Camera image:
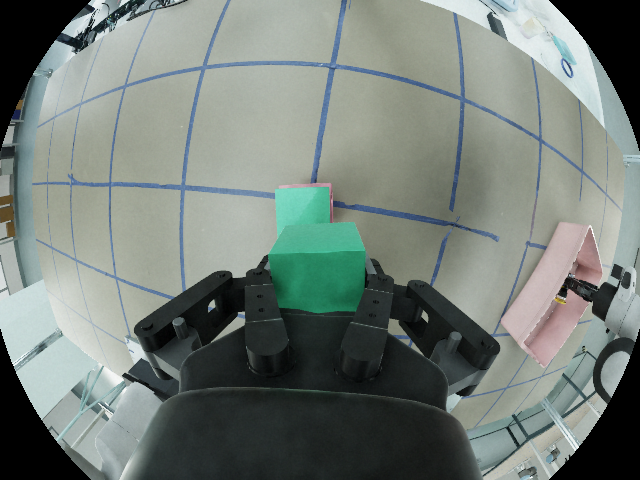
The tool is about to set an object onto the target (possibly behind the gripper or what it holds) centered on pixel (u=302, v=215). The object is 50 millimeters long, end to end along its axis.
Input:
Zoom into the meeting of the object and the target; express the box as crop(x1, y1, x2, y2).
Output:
crop(240, 170, 440, 370)
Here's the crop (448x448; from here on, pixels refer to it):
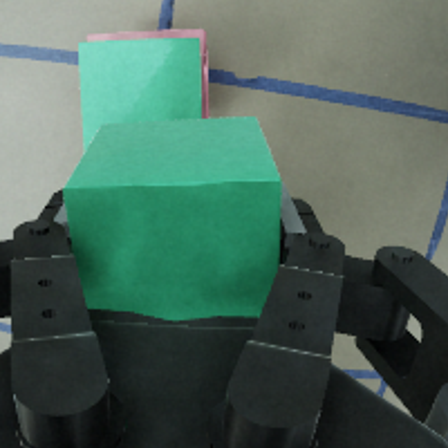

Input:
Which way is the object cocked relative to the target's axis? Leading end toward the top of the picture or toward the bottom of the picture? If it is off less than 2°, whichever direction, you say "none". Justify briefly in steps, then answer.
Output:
Leading end at (182, 188)
50 mm back along its center line: (177, 273)
If it were straight, that would be at (176, 250)
The difference has a component of 23.9 px toward the bottom of the picture
At about 3.83 px/mm, that's 23.9 / 3.83 = 6.2 mm
Its rear end leans asin(6.2 / 50) = 7° that way, so its leading end points toward the top of the picture
=> Up

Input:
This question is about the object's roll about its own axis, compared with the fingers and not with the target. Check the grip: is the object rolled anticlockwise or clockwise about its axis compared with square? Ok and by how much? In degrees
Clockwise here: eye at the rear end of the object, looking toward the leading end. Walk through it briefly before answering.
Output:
Across its leading end, its midline runs from (108, 191) to (257, 185)
Square in the fingers, that would run from (107, 185) to (257, 192)
So it's rolled about 6° anticlockwise
=> Anticlockwise, 6°

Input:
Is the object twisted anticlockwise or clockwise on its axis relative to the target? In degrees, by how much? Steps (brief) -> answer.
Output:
Across its leading end, its midline runs from (108, 191) to (257, 185)
Matched to the target, that would run from (108, 189) to (257, 187)
So it's rolled about 2° anticlockwise
=> Anticlockwise, 2°

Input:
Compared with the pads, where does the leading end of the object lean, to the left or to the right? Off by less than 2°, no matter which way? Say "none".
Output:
none

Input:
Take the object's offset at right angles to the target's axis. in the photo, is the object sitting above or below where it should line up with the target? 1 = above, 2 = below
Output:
2

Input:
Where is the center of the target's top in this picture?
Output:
(140, 103)

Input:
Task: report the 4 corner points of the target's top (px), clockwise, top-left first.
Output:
(77, 41), (200, 36), (203, 164), (84, 166)

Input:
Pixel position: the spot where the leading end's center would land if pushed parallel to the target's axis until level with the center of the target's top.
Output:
(185, 160)

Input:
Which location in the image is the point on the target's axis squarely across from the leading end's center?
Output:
(127, 118)
